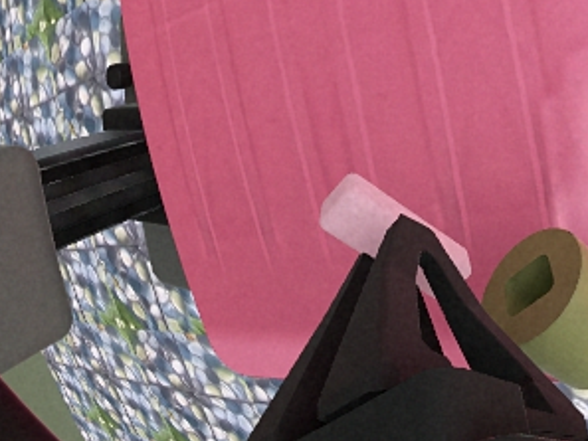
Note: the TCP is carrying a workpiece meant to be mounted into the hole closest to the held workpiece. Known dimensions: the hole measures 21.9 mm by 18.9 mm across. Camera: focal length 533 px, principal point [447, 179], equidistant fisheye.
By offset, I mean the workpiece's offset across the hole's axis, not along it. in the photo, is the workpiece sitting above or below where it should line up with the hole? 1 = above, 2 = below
2
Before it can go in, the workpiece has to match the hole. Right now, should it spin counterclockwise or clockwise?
clockwise
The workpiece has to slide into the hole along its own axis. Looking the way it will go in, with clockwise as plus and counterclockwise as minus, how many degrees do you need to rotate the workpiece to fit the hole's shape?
+6°
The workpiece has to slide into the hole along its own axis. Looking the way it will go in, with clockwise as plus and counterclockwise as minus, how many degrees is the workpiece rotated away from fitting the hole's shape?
-6°
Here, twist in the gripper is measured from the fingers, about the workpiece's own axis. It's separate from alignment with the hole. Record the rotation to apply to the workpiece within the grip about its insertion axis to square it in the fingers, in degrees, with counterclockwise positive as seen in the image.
-9°
